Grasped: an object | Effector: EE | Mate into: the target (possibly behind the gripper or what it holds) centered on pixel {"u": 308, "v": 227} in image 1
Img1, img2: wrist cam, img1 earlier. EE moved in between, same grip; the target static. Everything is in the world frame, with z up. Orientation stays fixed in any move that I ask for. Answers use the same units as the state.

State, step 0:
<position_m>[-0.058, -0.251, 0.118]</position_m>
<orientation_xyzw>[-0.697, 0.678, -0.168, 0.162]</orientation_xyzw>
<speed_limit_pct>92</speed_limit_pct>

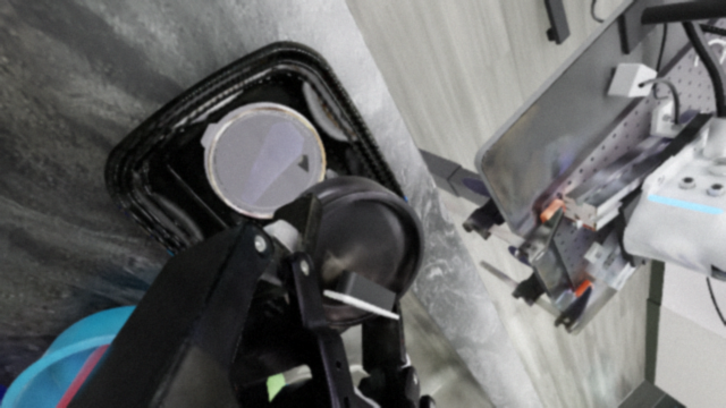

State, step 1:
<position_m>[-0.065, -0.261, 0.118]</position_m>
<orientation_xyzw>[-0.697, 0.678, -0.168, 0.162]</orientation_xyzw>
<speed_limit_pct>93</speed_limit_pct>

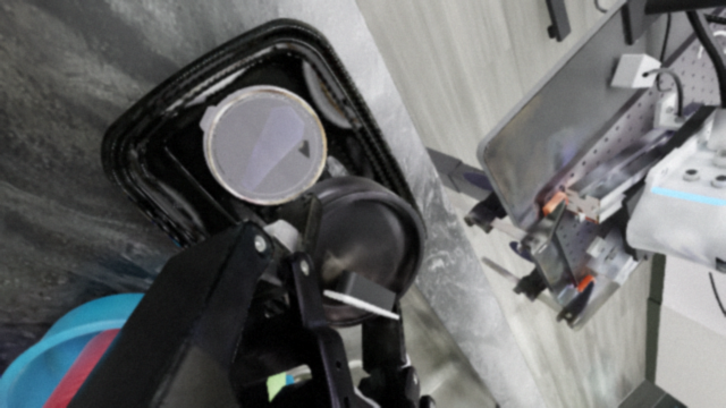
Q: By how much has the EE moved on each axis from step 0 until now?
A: [-0.007, -0.010, 0.000]
